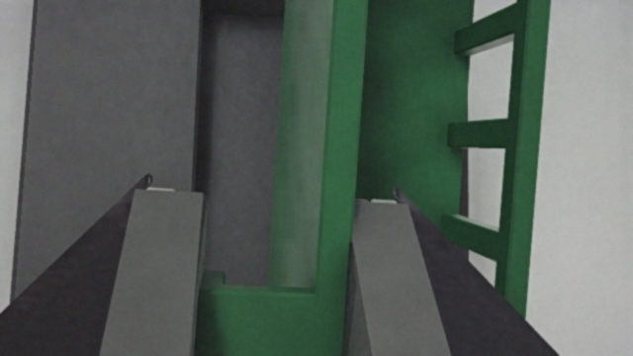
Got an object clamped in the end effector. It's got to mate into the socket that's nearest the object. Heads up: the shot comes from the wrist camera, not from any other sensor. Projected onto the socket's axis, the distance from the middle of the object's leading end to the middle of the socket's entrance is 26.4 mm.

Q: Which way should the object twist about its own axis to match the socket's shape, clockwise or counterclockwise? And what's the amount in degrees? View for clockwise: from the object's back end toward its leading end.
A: 1° counterclockwise

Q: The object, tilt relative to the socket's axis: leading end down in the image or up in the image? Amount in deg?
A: 10° up

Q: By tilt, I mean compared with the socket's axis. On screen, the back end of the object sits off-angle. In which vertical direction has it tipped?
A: Down

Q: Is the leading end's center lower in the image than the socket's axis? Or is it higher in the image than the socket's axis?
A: higher

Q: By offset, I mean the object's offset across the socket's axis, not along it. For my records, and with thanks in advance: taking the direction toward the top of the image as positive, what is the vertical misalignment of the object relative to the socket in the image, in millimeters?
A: +2.1 mm

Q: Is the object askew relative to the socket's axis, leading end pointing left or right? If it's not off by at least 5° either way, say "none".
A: none

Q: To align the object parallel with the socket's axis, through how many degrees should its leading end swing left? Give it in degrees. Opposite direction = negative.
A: -1

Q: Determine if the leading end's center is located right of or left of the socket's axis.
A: right

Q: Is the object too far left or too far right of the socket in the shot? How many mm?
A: Right, 12.2 mm
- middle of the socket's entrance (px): (284, 164)
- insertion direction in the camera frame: [-0.12, 0.12, 0.99]
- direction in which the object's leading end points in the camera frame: [-0.14, -0.06, 0.99]
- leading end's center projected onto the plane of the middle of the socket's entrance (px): (344, 154)
